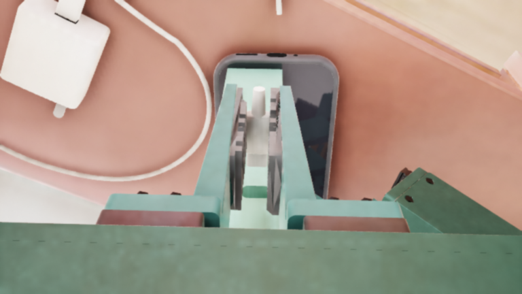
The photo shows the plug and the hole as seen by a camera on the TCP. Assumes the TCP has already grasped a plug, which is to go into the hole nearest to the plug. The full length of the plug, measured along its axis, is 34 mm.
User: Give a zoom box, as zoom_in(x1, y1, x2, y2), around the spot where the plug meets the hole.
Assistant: zoom_in(130, 60, 350, 280)
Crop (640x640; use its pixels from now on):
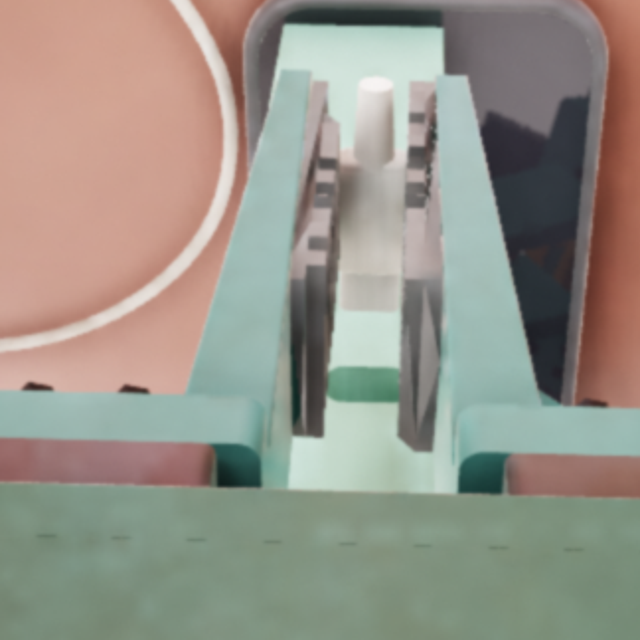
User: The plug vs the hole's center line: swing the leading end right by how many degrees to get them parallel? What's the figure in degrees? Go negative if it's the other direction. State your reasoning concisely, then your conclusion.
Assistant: Leading end at (369, 307)
30 mm back along its center line: (375, 114)
If it were straight, that would be at (369, 120)
The difference has a component of 5.3 px right
At about 7.8 px/mm, that's 5.3 / 7.8 = 0.7 mm
Its tail end leans asin(0.7 / 30) = 1° that way, so its leading end points left
So: 1
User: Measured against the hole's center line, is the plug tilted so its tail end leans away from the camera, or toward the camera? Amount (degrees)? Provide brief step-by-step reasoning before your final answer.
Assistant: If it were straight, the plug would be seen about 53° from end-on
It's seen about 56° from end-on
Its tail end leans 56 - 53 = 3° away from the camera, so its leading end points toward the camera
So: Away, 3°
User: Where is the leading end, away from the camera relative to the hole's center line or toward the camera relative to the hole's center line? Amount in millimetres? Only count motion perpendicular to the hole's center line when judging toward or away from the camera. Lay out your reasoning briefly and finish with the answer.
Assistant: Leading end at (369, 307), hole at (368, 384)
Gap along the axis ≈ 21.1 mm
Pushed straight in, it lands at (368, 422)
Its miss has a component of 37.6 px toward the camera
Scale that way ≈ 4.4 px/mm
Offset = 37.6 / 4.4 = 8.5 mm
So: Toward, 8.5 mm
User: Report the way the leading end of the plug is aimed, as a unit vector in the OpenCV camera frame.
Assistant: [-0.03, 0.85, 0.53]
